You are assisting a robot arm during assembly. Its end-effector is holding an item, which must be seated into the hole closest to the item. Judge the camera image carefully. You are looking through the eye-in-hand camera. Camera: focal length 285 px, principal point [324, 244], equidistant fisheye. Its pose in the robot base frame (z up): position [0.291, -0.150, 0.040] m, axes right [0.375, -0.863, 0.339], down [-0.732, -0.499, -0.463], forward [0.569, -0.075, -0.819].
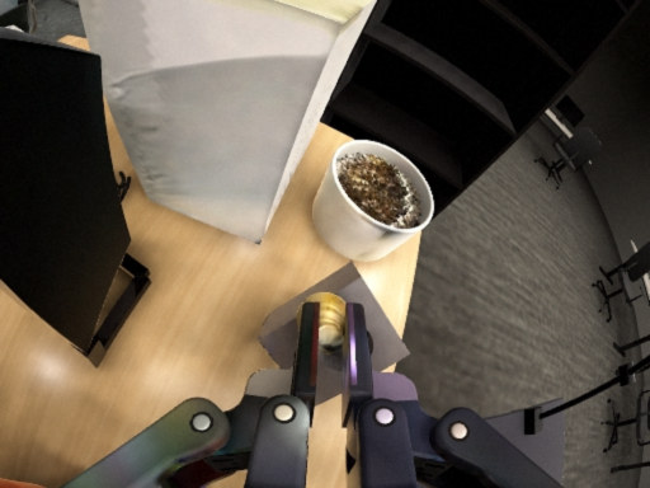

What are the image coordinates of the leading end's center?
[323, 318]
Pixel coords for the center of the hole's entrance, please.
[345, 347]
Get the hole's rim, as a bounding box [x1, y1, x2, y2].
[317, 322, 373, 371]
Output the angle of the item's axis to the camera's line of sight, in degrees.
16
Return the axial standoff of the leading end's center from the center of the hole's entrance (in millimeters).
2.3
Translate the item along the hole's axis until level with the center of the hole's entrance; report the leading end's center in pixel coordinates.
[323, 316]
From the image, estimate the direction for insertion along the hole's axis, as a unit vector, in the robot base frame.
[0.65, 0.00, -0.76]
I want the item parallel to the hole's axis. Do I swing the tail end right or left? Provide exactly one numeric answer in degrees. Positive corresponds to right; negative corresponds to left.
-2
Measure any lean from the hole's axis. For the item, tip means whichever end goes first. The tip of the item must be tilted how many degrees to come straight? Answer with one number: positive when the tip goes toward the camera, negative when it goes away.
+5°
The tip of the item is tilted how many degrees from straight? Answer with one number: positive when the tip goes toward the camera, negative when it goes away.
-5°
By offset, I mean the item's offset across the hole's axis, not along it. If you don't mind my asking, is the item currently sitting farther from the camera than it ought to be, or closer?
closer
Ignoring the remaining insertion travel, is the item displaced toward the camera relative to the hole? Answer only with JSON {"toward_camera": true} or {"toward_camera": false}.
{"toward_camera": true}
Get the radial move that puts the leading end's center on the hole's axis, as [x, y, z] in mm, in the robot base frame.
[-6.1, -15.1, -5.1]
